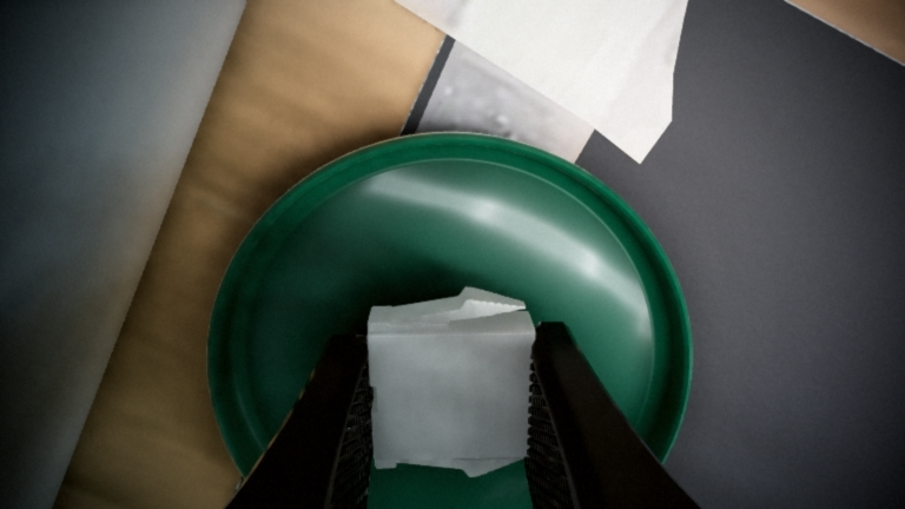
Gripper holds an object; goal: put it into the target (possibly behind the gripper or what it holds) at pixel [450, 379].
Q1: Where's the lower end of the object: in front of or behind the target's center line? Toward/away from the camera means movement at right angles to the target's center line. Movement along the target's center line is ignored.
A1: in front
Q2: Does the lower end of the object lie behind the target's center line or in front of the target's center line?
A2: in front
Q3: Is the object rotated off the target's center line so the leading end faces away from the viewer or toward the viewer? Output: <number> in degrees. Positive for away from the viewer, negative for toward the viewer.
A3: 0
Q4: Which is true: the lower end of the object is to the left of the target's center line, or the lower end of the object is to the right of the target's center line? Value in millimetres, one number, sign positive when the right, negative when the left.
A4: 0.3
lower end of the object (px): (451, 372)
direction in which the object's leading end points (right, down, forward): [-0.02, -0.27, 0.96]
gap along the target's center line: 6.0 mm
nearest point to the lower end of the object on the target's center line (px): (451, 394)
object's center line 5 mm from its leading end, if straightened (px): (452, 385)
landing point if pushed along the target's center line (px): (451, 358)
